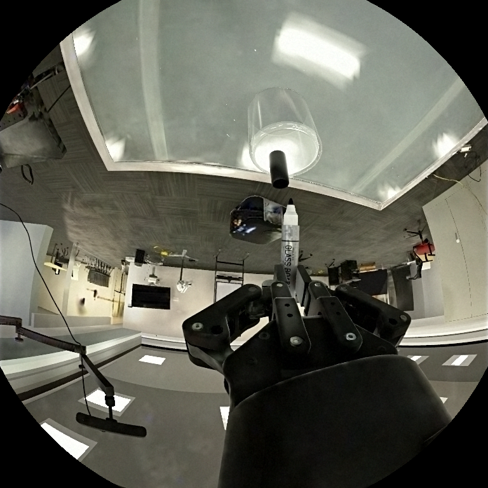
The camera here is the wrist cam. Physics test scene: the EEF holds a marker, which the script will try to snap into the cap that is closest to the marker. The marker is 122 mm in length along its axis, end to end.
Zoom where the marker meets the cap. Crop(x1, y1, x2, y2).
crop(230, 170, 330, 270)
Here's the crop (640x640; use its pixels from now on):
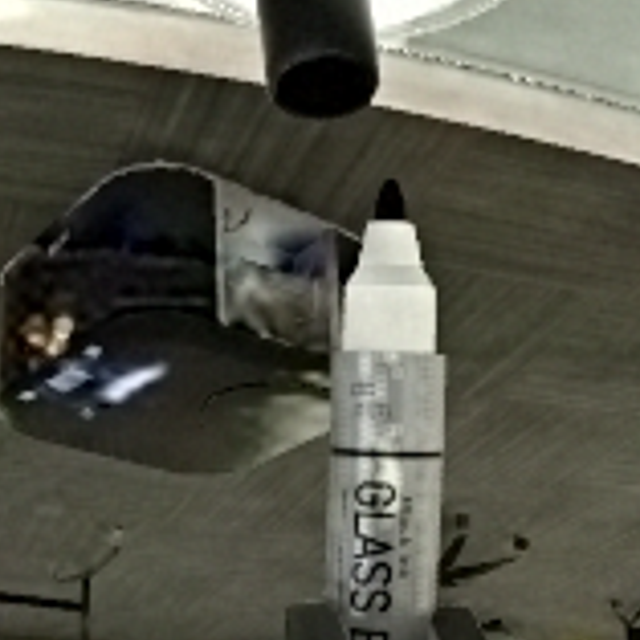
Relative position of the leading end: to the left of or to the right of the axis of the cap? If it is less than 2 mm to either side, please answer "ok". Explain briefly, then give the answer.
Leading end at [390, 179], cap at [323, 87]
Gap along the axis ≈ 13.9 mm
Pushed straight in, it lands at [380, 100]
Its miss has a component of 54.7 px to the right
Scale that way ≈ 6.95 px/mm
Offset = 54.7 / 6.95 = 7.9 mm
So: Right
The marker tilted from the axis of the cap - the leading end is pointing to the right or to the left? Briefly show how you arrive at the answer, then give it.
Leading end at [390, 179]
50 mm back along its center line: [382, 541]
If it were straight, that would be at [423, 525]
The difference has a component of 40.2 px to the left
At about 7.65 px/mm, that's 40.2 / 7.65 = 5.3 mm
Its rear end leans asin(5.3 / 50) = 6° that way, so its leading end points to the right
So: Right
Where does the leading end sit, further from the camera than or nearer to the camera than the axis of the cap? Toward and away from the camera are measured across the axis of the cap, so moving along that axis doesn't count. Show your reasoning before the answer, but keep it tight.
Leading end at [390, 179], cap at [323, 87]
Gap along the axis ≈ 13.9 mm
Pushed straight in, it lands at [380, 100]
Its miss has a component of 17.8 px further from the camera
Scale that way ≈ 4.29 px/mm
Offset = 17.8 / 4.29 = 4.1 mm
So: Further
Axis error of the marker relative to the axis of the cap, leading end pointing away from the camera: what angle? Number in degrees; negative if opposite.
-24
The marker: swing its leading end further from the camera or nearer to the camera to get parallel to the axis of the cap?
Further
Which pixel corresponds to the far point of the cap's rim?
[327, 116]
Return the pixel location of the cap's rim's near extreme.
[319, 57]
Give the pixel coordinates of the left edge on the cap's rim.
[276, 92]
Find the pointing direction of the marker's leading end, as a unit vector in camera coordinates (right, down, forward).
[0.02, -1.00, -0.08]
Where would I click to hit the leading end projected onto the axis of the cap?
[331, 167]
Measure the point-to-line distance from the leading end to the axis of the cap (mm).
8.9 mm
